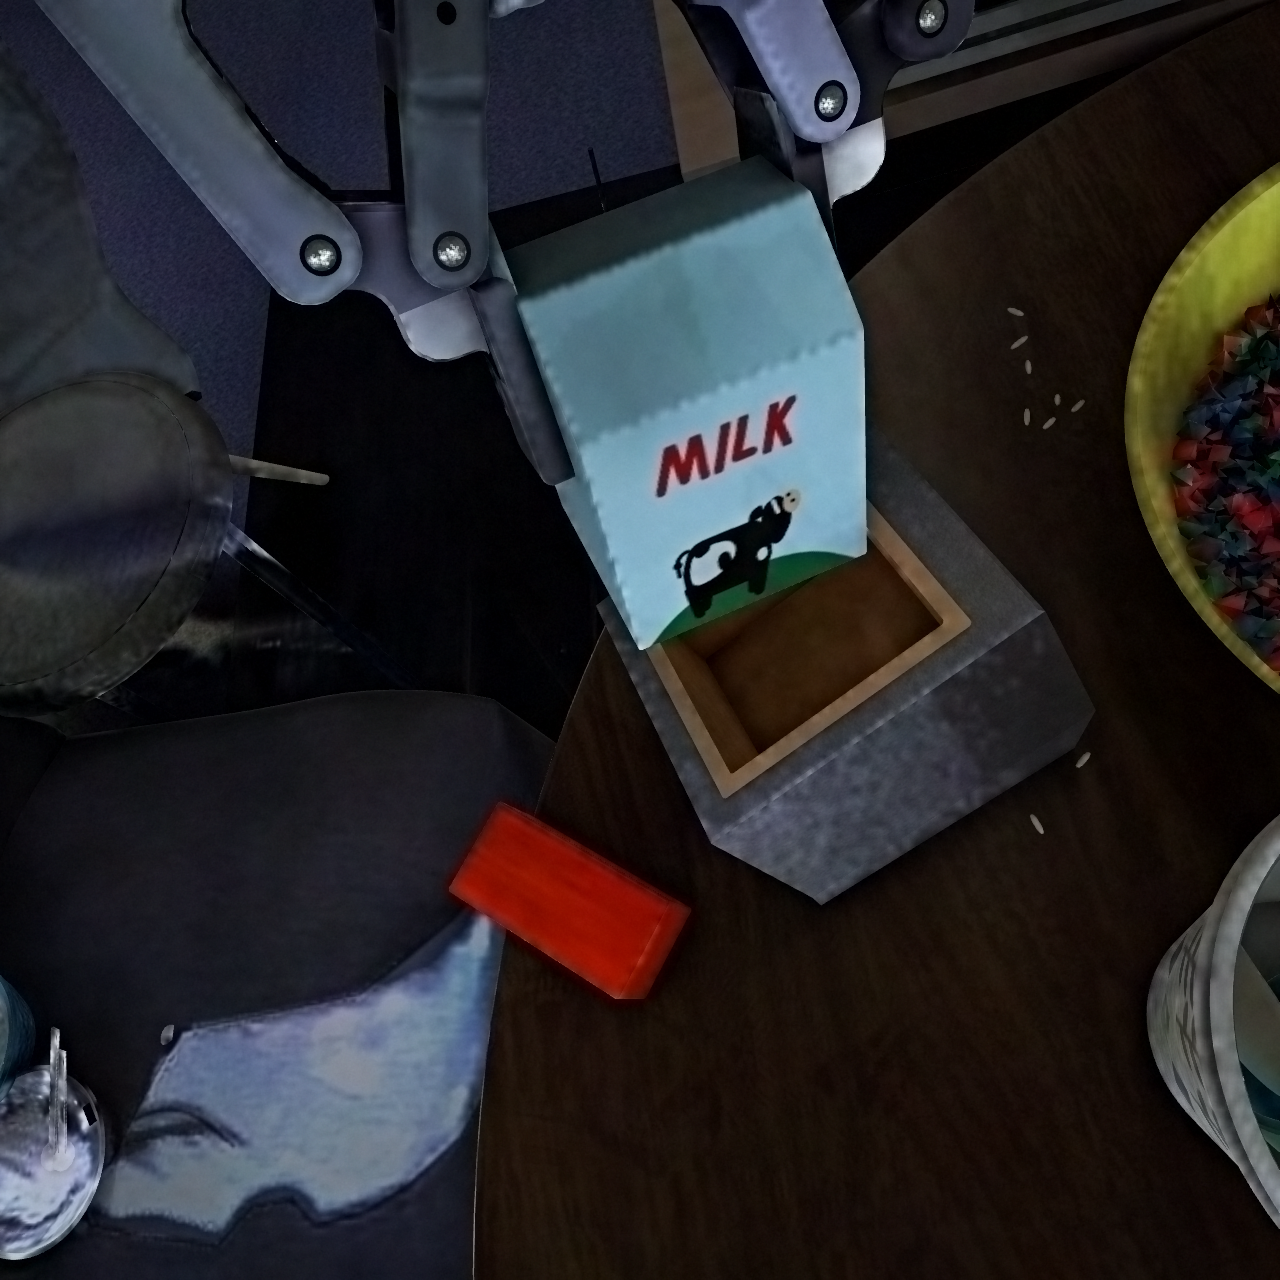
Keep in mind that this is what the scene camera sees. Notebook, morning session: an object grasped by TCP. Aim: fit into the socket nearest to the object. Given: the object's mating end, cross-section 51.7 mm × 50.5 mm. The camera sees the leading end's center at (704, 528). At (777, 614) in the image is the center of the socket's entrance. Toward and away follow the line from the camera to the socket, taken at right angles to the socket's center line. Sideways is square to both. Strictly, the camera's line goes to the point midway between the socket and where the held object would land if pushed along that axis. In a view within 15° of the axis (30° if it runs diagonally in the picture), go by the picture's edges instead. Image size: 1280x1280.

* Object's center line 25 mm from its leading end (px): (687, 439)
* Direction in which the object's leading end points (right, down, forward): [0.19, 0.62, 0.76]
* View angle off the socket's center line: 36.9 deg
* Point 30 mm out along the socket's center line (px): (717, 554)
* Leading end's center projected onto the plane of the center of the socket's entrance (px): (763, 588)
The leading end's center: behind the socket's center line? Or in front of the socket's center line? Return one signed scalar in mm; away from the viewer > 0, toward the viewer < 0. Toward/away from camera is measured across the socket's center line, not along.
8.3
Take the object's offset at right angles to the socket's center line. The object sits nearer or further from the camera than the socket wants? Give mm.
Further, 8.3 mm.
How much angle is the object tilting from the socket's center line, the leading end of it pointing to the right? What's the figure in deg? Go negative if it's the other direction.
-23.0
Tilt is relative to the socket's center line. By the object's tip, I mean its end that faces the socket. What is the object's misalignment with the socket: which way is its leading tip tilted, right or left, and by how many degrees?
Left, 23.0 degrees
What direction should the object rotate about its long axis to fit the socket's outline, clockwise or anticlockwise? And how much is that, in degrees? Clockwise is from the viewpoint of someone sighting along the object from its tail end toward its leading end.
0.7 deg clockwise
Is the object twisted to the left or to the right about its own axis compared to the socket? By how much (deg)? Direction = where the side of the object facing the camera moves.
0.7 deg right
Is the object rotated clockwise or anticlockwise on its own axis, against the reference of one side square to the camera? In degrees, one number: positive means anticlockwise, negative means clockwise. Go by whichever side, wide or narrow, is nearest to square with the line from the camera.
16.0
